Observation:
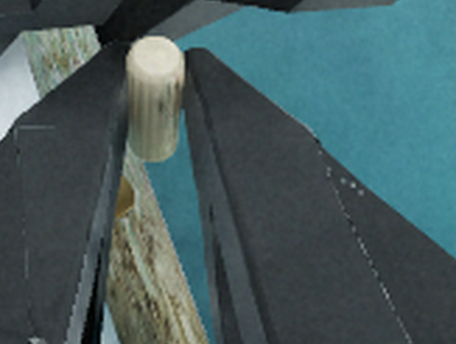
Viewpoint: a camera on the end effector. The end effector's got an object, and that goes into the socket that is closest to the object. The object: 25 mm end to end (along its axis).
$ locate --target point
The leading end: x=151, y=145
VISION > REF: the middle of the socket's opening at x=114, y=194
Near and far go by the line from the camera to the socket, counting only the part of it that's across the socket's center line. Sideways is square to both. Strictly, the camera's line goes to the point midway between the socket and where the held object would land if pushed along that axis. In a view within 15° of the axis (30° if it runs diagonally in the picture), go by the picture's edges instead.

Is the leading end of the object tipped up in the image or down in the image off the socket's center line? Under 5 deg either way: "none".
Down

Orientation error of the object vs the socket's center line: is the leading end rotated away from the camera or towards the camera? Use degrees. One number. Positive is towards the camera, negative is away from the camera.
-18

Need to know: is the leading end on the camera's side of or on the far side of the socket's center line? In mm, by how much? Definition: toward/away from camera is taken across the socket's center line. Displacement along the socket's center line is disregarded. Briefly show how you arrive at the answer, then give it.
Leading end at x=151, y=145, socket at x=114, y=194
Gap along the axis ≈ 17.6 mm
Pushed straight in, it lands at x=101, y=191
Its miss has a component of 7.6 px towards the camera
Scale that way ≈ 4.98 px/mm
Offset = 7.6 / 4.98 = 1.5 mm
So: Camera's side, 1.5 mm

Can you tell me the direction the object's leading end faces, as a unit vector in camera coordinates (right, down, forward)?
[0.02, 0.66, 0.75]

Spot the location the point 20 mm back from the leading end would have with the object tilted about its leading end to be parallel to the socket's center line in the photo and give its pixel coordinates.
x=219, y=82

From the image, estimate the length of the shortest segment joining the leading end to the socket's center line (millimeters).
2.2 mm
